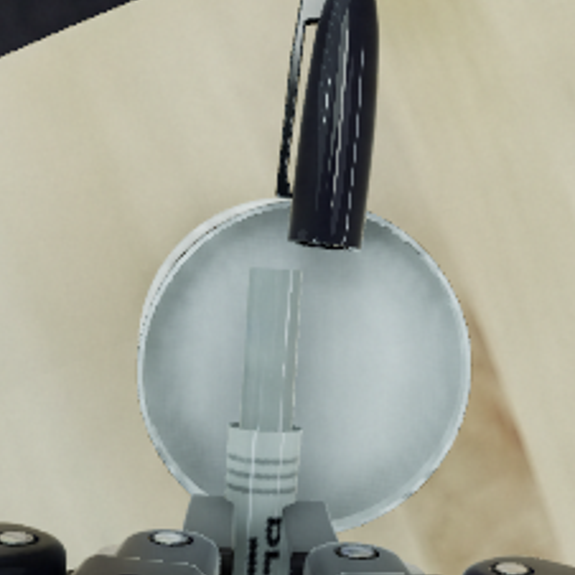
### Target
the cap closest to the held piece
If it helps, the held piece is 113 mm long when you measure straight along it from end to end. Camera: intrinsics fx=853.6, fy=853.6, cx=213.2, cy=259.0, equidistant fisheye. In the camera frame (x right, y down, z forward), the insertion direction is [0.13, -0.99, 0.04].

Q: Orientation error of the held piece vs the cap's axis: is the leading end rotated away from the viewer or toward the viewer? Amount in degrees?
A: away, 0.9 degrees
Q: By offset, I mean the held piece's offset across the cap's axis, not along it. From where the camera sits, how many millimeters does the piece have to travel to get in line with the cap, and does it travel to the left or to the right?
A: 8 mm, to the right
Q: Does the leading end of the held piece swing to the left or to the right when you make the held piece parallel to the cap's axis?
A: right
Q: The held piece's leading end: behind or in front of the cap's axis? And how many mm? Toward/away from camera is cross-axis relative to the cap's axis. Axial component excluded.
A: Can't tell exactly from this view: somewhere between 21 mm in front and 3 mm behind. I'd look again from closer, or from another side.
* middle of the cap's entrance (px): (323, 246)
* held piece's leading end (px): (275, 270)
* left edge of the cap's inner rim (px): (293, 242)
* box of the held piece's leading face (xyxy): [248, 268, 301, 272]
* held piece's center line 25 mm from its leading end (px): (266, 417)
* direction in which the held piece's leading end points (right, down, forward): [0.06, -1.00, 0.06]
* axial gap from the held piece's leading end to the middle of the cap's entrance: 5 mm
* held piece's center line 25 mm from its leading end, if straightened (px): (255, 416)
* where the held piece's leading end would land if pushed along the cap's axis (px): (279, 240)
